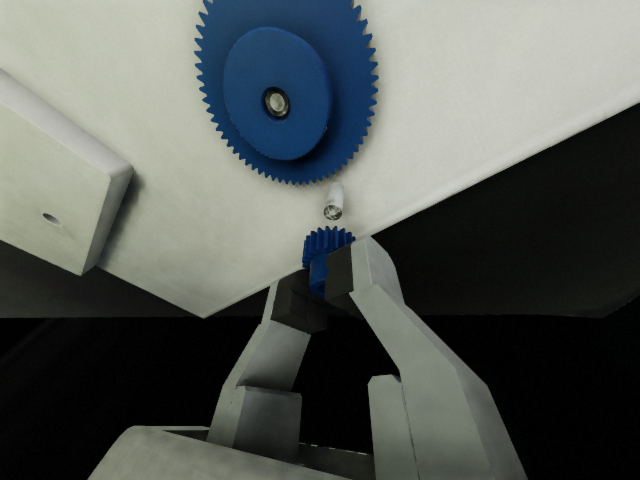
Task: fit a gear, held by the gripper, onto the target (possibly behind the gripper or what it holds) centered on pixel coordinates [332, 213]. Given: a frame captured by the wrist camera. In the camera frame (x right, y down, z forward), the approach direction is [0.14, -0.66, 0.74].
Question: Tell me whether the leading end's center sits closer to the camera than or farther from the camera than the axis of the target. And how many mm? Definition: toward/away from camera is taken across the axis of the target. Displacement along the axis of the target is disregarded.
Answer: farther, 9.3 mm

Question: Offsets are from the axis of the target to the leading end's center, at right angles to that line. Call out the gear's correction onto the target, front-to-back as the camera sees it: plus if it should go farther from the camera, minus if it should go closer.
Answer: -9.3 mm

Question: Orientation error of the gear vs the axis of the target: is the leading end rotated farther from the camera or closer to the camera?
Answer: closer

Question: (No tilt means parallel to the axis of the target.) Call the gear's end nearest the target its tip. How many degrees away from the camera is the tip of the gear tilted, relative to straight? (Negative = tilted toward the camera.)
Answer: -6°
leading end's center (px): (330, 244)
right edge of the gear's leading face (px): (356, 246)
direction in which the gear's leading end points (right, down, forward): [0.03, -0.75, 0.66]
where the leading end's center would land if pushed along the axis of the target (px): (332, 230)
